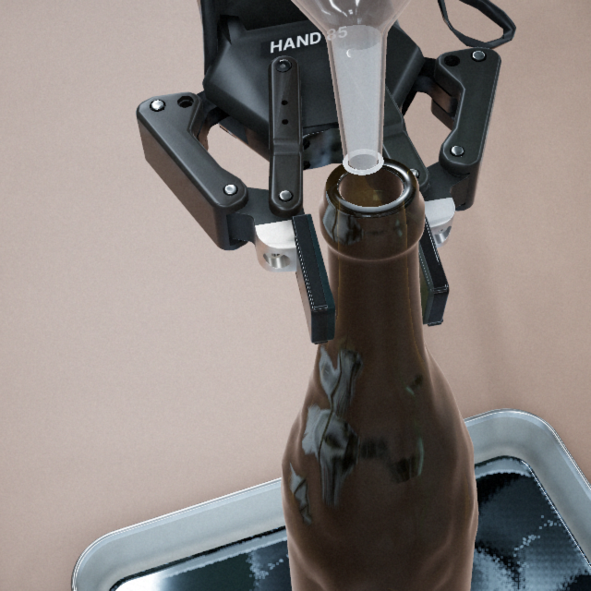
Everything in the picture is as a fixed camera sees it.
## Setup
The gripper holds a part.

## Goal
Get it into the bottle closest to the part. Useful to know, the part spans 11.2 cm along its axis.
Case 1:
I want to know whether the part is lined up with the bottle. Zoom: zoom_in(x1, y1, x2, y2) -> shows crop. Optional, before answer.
zoom_in(270, 50, 470, 250)
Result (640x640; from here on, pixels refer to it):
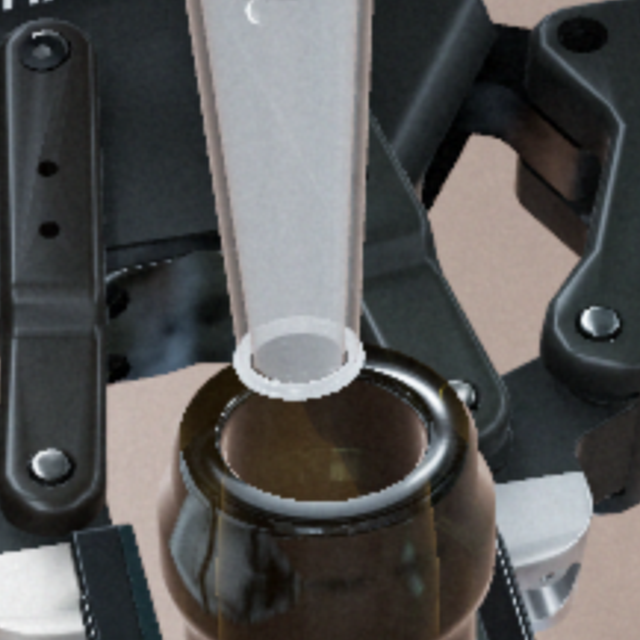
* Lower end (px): (299, 365)
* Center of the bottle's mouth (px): (323, 431)
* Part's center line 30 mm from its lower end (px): (284, 87)
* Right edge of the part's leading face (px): (365, 361)
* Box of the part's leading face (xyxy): [233, 327, 365, 403]
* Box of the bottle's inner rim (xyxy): [218, 365, 428, 499]
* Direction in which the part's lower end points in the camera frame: [0.08, 0.75, 0.66]
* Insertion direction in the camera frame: [0.06, 0.71, 0.70]
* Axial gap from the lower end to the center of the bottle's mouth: 7.9 mm
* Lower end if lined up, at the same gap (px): (322, 366)
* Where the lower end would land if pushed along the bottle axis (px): (300, 429)
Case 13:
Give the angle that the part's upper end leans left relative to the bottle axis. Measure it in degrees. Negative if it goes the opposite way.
1
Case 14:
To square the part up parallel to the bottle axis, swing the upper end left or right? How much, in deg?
Right, 1°
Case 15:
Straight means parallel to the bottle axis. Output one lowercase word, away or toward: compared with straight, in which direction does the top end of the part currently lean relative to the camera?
away
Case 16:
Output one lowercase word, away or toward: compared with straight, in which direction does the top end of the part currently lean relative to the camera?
away
